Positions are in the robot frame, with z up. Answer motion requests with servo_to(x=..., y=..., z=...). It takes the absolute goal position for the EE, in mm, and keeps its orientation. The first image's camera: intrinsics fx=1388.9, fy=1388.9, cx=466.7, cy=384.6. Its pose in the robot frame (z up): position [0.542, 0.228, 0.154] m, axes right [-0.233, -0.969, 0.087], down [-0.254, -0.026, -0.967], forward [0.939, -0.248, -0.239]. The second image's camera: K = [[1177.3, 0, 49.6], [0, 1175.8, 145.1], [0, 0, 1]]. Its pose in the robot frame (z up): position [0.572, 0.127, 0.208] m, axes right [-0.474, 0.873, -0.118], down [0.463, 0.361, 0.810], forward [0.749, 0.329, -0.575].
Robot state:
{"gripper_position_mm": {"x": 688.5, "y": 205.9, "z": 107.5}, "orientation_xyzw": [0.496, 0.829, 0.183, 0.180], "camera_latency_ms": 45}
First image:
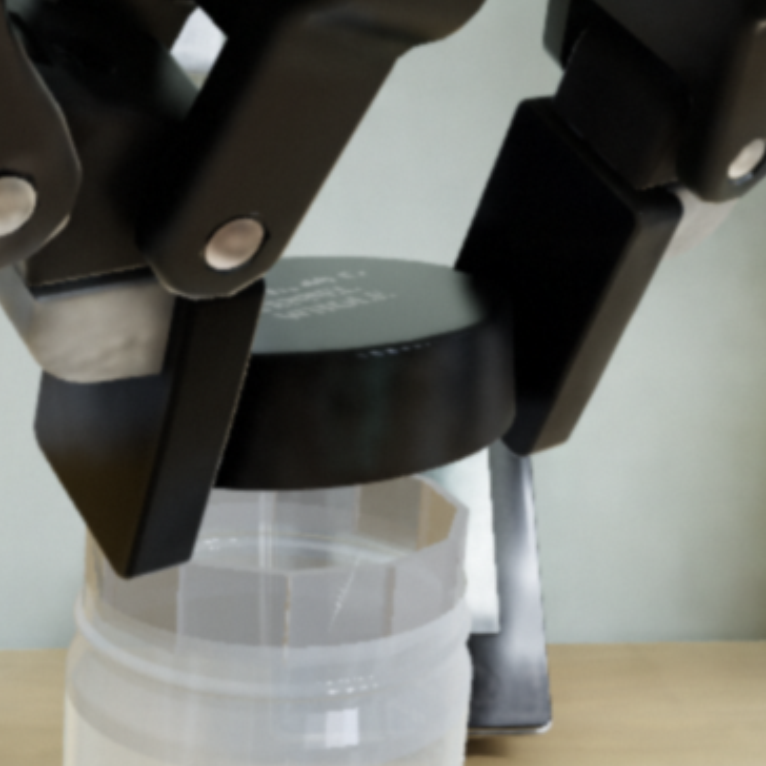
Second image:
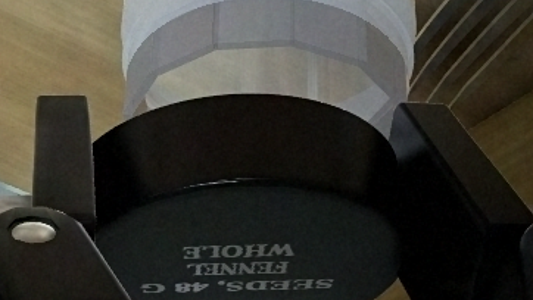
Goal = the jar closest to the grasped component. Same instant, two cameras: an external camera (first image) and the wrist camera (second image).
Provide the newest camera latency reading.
45 ms
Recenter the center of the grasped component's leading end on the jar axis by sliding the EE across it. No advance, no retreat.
servo_to(x=683.9, y=208.2, z=107.5)
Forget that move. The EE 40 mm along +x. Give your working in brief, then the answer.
Now at {"x": 688.5, "y": 205.9, "z": 107.5}
Move by {"x": 40.0, "y": 0.0, "z": 0.0}
x: 688.5 + 40.0 = 728.5
y: 205.9 + 0.0 = 205.9
z: 107.5 + 0.0 = 107.5
Final answer: servo_to(x=728.5, y=205.9, z=107.5)
